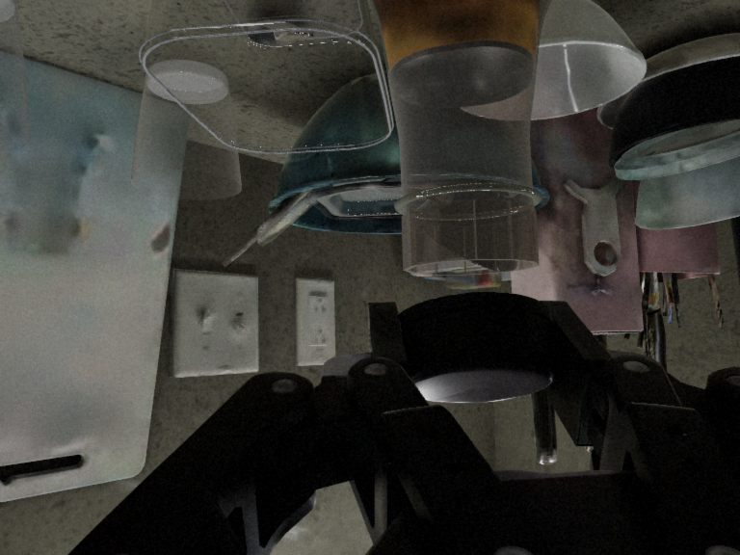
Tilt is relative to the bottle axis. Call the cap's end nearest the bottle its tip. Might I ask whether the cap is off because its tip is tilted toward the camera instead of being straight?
No

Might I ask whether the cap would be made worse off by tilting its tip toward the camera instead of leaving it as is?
No

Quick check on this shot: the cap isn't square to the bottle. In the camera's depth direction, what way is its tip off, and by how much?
Away from the camera, 18.2°

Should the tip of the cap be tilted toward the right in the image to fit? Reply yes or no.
yes

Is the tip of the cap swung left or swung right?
It's swung left.

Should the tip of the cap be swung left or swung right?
It should be swung right.
